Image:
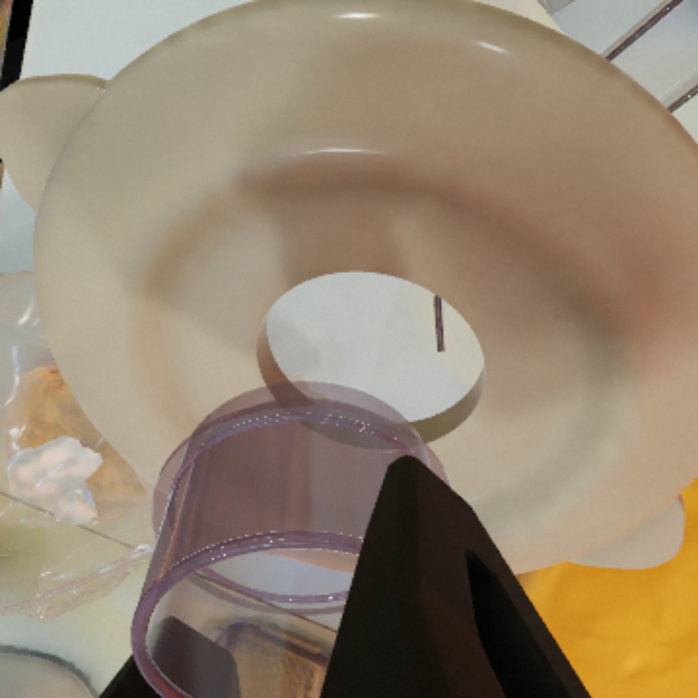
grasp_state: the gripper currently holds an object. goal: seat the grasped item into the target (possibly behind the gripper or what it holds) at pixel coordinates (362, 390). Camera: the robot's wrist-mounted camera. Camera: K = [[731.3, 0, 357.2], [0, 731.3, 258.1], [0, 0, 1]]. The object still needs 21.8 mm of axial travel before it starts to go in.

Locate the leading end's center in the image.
(306, 477)
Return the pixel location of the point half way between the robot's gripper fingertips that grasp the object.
(306, 565)
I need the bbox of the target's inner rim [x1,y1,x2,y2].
[128, 169, 617, 545]
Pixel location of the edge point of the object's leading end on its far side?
(289, 557)
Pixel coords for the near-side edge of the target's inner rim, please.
(420, 177)
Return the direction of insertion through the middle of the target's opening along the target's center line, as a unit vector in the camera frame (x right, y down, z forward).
[0.16, -0.54, 0.83]
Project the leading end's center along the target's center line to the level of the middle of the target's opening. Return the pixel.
(332, 386)
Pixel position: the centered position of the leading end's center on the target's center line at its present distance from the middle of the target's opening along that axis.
(341, 482)
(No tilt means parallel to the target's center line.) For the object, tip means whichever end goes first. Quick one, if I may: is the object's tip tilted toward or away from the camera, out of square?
Away
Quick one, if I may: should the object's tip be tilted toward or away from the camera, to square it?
Toward
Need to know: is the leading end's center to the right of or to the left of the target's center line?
left
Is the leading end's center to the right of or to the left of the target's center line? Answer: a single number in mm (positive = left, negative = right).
+6
